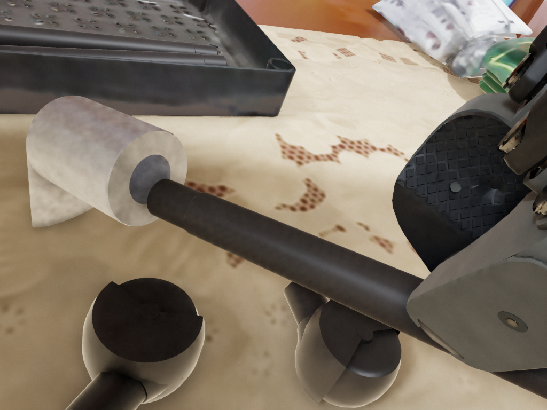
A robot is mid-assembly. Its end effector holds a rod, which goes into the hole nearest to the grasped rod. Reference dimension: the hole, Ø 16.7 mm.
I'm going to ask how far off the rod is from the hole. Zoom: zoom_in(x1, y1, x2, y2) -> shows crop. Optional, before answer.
zoom_in(80, 100, 290, 310)
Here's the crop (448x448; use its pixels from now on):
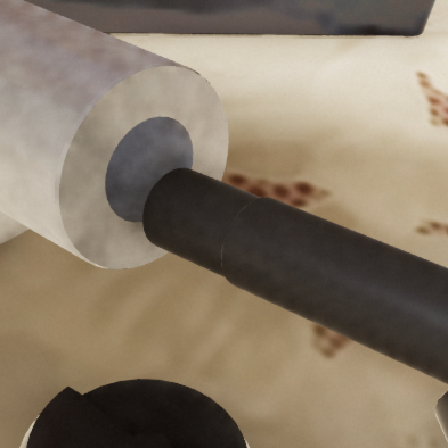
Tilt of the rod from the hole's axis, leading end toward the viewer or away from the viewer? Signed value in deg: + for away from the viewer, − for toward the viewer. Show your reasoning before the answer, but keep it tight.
If it were straight, the rod would be seen about 49° from end-on
It's seen about 50° from end-on
Its rear end leans 50 - 49 = 1° away from the viewer, so its leading end points toward the viewer
Answer: -1
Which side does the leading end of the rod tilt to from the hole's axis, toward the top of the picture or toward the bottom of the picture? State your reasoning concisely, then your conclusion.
Leading end at (171, 206)
30 mm back along its center line: (328, 274)
If it were straight, that would be at (321, 283)
The difference has a component of 11.1 px toward the top of the picture
At about 7.26 px/mm, that's 11.1 / 7.26 = 1.5 mm
Its rear end leans asin(1.5 / 30) = 3° that way, so its leading end points toward the bottom of the picture
Answer: Down
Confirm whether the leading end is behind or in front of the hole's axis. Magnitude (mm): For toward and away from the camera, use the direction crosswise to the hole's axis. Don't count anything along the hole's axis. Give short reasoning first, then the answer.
Leading end at (171, 206), hole at (151, 170)
Gap along the axis ≈ 2.2 mm
Pushed straight in, it lands at (161, 201)
Its miss has a component of 24.3 px away from the viewer
Scale that way ≈ 4.6 px/mm
Offset = 24.3 / 4.6 = 5.3 mm
Answer: 5.3 mm behind
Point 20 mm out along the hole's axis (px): (248, 218)
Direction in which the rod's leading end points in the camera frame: [-0.84, -0.32, 0.45]
